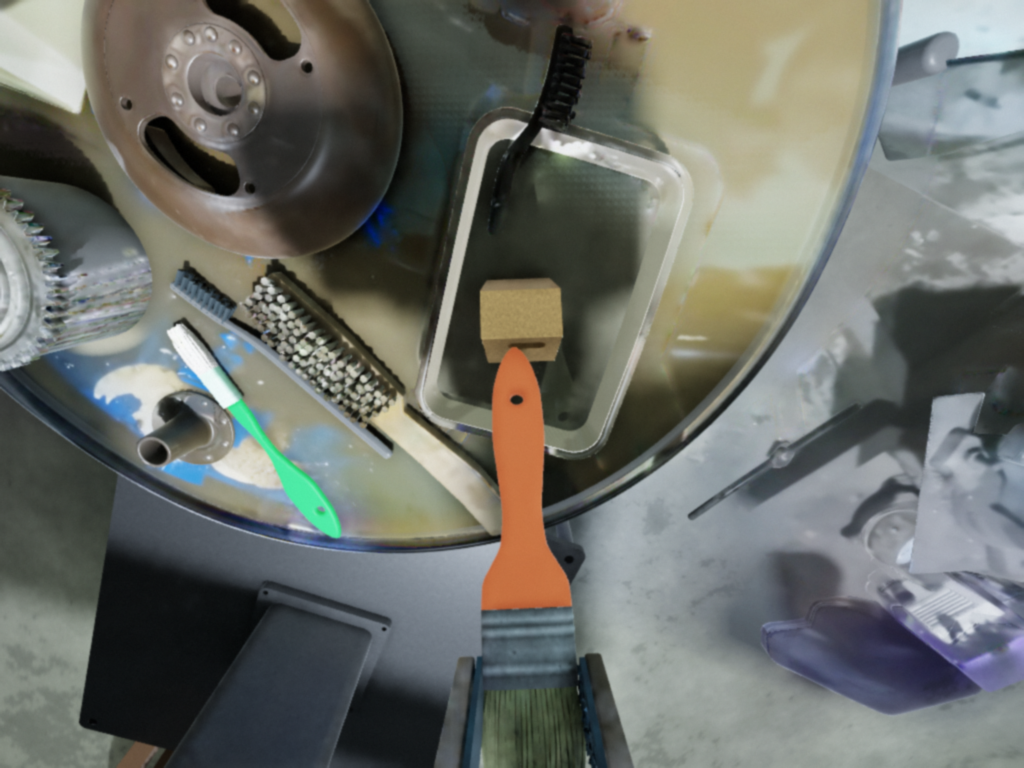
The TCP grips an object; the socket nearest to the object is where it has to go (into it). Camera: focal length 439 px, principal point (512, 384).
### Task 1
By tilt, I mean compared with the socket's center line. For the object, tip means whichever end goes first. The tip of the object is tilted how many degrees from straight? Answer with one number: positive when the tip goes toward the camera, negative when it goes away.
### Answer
-11°

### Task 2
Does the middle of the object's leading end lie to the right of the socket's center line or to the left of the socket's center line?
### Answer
left

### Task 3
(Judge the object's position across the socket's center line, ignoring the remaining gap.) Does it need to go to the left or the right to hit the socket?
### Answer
right

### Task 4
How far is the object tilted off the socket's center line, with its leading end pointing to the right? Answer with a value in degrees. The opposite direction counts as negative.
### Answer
-1

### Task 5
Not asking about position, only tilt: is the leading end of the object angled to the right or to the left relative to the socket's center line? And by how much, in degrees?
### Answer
1° left

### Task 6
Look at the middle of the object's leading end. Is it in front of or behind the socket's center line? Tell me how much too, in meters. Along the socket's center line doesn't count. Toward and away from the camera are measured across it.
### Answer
0.0003 m behind

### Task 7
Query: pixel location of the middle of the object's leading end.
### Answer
(514, 349)

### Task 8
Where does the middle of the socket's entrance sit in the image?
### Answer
(526, 345)

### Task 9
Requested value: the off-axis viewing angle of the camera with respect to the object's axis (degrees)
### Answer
63

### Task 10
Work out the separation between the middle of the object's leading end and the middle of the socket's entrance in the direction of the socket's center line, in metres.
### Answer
0.0014

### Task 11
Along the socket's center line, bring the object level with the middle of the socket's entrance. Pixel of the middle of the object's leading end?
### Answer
(514, 346)
